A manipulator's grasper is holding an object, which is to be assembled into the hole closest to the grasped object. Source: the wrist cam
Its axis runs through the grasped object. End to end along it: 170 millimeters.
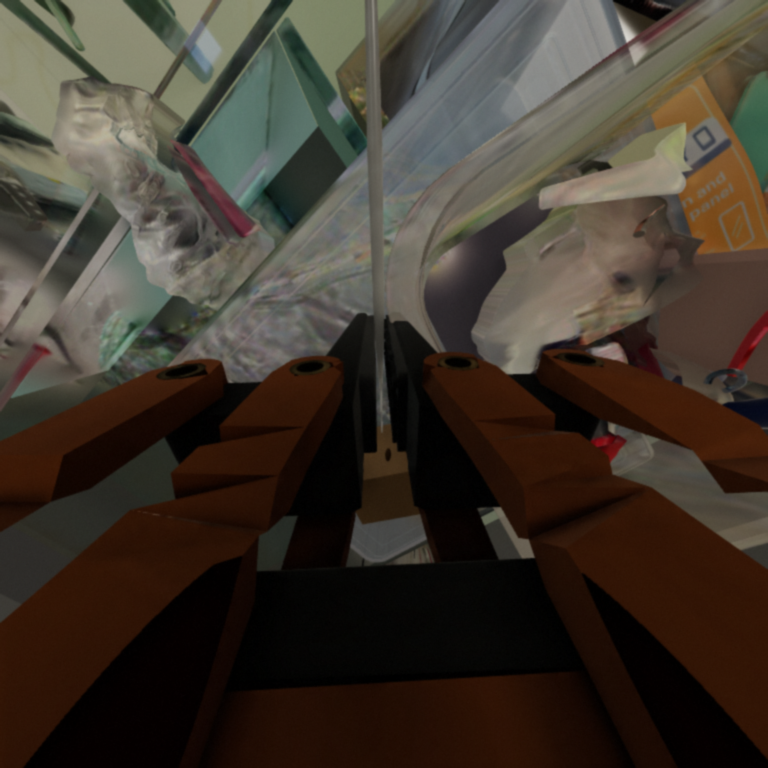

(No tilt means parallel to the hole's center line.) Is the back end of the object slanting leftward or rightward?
It slants rightward.
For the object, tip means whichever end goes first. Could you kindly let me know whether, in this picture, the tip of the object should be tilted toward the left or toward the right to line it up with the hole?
The tip should be tilted toward the right.
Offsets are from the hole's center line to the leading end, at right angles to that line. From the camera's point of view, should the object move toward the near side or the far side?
Toward the near side.
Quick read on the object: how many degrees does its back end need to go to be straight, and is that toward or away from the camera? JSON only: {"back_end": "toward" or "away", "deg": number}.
{"back_end": "away", "deg": 4}
